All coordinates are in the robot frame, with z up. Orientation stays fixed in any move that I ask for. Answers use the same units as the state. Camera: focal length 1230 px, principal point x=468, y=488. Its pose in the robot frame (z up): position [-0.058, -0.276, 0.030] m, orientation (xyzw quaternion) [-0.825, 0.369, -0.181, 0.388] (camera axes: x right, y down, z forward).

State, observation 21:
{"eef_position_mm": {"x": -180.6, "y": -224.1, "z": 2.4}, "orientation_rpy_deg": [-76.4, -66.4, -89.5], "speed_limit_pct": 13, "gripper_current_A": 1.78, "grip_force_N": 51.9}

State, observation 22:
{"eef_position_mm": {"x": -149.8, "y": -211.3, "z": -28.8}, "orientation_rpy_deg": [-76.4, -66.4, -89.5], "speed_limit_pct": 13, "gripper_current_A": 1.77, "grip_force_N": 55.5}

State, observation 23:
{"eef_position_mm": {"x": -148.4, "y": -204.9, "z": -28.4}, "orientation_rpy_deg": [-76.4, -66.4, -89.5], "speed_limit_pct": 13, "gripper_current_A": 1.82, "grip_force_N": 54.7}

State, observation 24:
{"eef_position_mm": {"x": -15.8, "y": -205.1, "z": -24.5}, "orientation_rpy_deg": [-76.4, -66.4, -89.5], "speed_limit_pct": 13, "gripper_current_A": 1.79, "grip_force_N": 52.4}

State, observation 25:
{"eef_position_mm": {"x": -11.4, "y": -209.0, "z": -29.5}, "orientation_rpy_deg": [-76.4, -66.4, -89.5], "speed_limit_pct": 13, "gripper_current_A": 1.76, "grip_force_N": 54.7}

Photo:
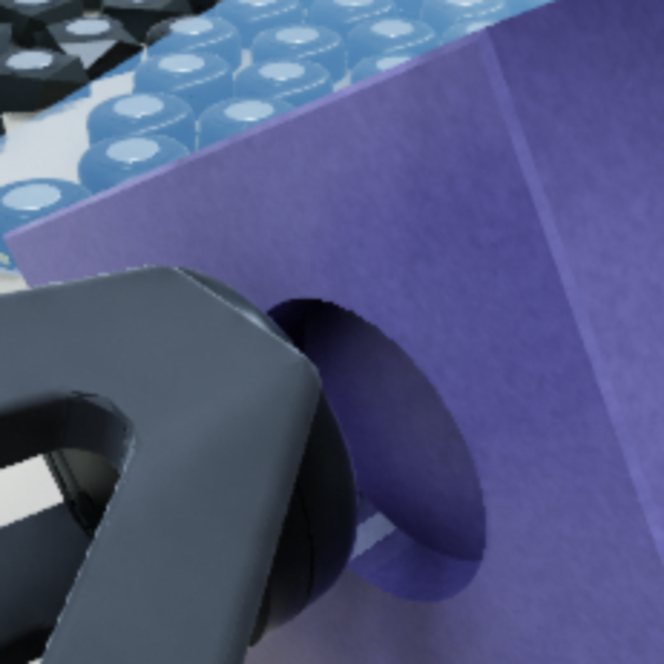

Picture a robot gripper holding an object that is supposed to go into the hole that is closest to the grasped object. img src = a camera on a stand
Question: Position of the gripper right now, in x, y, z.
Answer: {"x": -11.4, "y": -209.0, "z": -29.5}
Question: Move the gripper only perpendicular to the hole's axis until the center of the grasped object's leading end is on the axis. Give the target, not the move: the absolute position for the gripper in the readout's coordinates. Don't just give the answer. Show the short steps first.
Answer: Now at {"x": -11.4, "y": -209.0, "z": -29.5}
Move by {"x": 0.0, "y": -0.3, "z": -9.5}
x: -11.4 + 0.0 = -11.4
y: -209.0 - 0.3 = -209.3
z: -29.5 - 9.5 = -39.0
So: {"x": -11.4, "y": -209.3, "z": -39.0}
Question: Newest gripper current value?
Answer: 1.76 A
